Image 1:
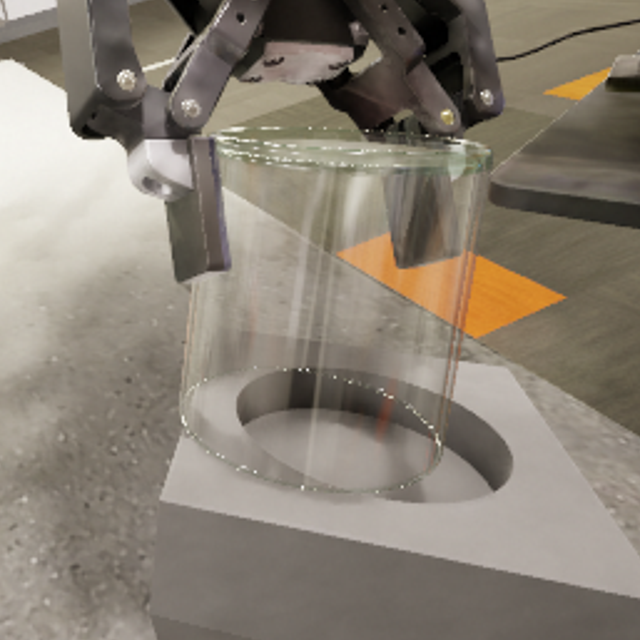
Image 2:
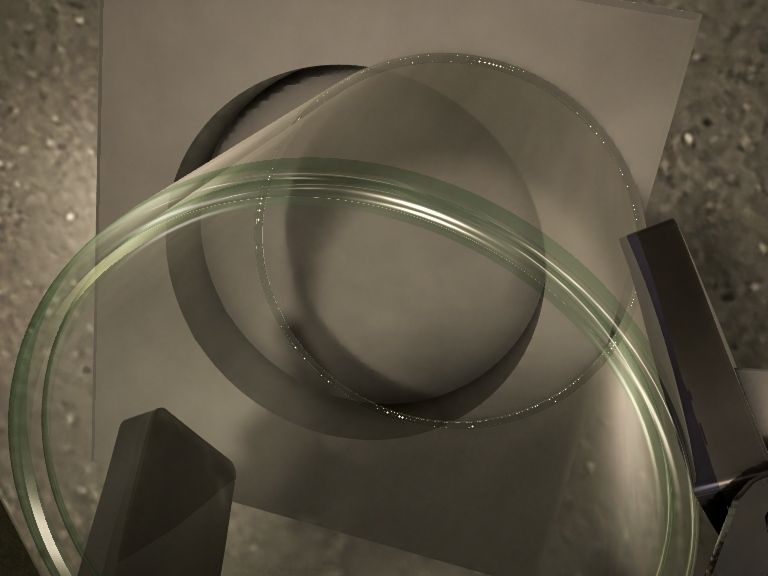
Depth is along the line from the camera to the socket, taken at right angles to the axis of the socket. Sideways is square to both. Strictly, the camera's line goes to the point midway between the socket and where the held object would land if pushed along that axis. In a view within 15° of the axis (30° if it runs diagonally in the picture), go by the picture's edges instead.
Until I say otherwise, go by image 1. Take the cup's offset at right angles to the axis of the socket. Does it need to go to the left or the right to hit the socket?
right

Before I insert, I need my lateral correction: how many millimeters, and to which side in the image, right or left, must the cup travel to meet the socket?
18.9 mm, right

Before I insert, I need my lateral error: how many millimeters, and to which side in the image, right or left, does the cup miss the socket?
18.9 mm, left

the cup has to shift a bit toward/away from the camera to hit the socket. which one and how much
away, 10.5 mm

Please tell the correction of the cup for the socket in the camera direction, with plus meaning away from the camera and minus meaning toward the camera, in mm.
+10.5 mm

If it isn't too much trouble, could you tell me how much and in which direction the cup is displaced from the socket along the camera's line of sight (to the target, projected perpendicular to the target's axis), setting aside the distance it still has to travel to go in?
10.5 mm toward the camera
